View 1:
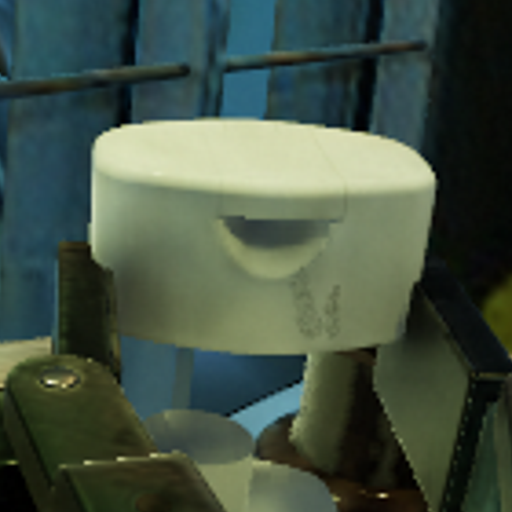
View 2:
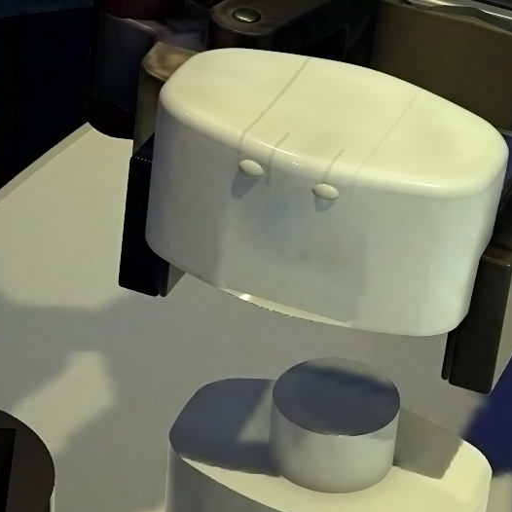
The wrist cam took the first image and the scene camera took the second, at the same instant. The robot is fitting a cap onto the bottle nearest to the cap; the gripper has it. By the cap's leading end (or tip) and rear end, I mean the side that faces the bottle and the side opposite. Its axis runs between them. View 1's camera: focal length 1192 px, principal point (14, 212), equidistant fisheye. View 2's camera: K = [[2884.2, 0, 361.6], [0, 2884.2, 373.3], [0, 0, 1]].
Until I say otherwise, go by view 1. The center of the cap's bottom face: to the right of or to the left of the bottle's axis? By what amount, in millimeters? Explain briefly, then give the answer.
Leading end at (250, 306), bottle at (195, 435)
Gap along the axis ≈ 21.1 mm
Pushed straight on, it lands at (233, 440)
Its miss has a component of 38.5 px to the right
Scale that way ≈ 6.72 px/mm
Offset = 38.5 / 6.72 = 5.7 mm
So: Right, 5.7 mm

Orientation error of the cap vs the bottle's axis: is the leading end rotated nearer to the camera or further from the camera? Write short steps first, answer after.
If it were straight, the cap would be seen about 70° from end-on
It's seen about 65° from end-on
Its rear end leans 70 - 65 = 5° nearer to the camera, so its leading end points further from the camera
So: Further

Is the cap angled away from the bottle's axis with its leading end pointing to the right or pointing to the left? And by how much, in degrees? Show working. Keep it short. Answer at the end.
Leading end at (250, 306)
20 mm back along its center line: (264, 173)
If it were straight, that would be at (264, 169)
The difference has a component of 0.7 px to the left
At about 7.29 px/mm, that's 0.7 / 7.29 = 0.1 mm
Its rear end leans asin(0.1 / 20) = 0° that way
So: 0°

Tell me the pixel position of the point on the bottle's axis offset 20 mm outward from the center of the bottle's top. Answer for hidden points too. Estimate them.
(209, 310)

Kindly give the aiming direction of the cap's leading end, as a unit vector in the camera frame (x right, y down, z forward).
[-0.02, 0.93, 0.36]

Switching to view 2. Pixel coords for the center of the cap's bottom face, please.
(313, 260)

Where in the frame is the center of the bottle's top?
(336, 396)

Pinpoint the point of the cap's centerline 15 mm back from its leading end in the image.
(327, 165)

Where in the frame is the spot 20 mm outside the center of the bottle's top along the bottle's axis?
(348, 282)

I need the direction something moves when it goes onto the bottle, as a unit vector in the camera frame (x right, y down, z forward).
[-0.09, 0.78, 0.62]

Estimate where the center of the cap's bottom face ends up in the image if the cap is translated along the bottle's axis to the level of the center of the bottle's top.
(301, 381)
